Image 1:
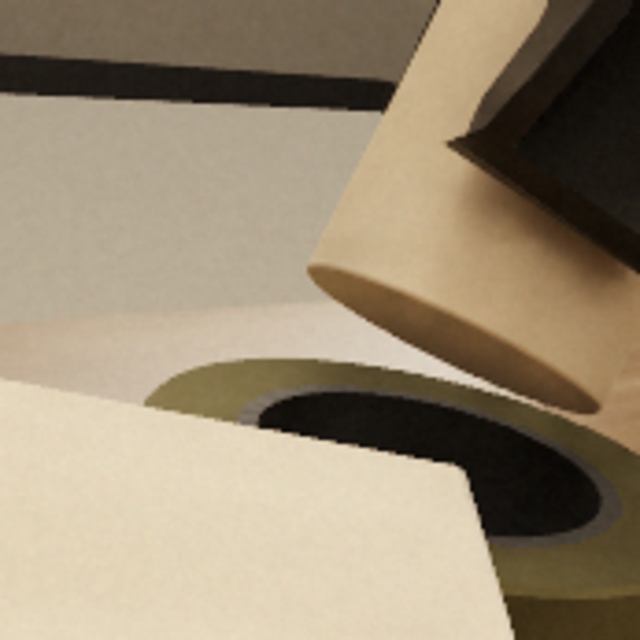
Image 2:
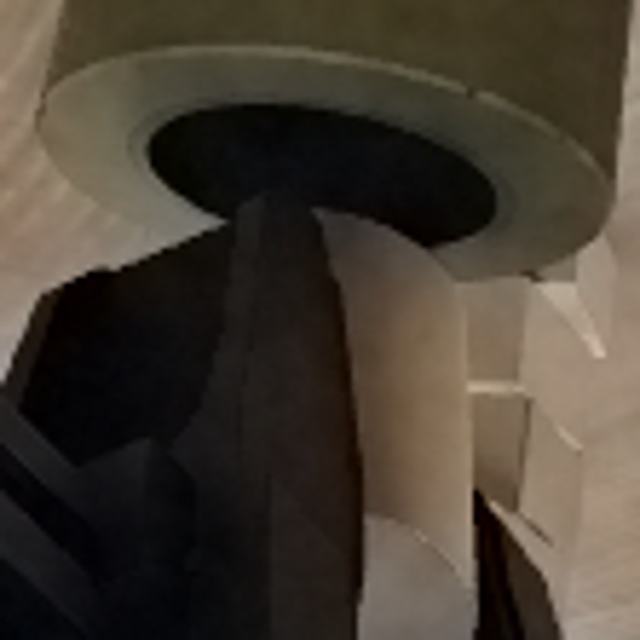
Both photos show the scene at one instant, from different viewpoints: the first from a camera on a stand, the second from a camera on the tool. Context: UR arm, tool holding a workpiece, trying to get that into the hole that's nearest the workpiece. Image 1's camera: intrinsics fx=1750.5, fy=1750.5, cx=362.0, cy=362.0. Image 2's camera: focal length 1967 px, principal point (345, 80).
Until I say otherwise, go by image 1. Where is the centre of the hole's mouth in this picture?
(429, 458)
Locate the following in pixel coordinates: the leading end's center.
(451, 343)
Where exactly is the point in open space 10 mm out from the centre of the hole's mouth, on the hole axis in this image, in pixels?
(454, 354)
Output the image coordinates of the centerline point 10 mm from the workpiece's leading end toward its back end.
(501, 240)
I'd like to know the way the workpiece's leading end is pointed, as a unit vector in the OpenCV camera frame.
[-0.44, 0.89, -0.10]
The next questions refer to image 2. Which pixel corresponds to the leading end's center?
(309, 324)
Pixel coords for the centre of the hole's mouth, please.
(321, 183)
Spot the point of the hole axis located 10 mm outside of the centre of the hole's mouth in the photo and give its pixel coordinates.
(305, 287)
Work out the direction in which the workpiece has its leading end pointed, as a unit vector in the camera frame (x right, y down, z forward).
[0.03, -0.64, 0.77]
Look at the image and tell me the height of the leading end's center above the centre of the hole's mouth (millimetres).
12.0 mm
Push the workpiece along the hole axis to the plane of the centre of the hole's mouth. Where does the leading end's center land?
(328, 200)
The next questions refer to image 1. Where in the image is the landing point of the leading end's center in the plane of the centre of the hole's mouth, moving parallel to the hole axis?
(420, 471)
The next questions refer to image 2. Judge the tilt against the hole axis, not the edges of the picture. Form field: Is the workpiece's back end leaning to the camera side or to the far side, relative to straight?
The back end leans 26° to the camera side.
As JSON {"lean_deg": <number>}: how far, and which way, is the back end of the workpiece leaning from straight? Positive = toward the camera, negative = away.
{"lean_deg": 26}
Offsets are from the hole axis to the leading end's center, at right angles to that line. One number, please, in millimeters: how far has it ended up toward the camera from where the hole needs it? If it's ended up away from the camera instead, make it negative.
-4.0 mm
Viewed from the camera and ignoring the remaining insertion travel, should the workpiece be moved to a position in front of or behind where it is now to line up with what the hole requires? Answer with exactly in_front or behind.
in_front
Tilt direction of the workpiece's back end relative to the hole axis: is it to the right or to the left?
right
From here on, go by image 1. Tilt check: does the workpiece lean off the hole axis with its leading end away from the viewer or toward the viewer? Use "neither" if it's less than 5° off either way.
toward
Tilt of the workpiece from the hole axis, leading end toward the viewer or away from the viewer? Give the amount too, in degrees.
toward, 23°
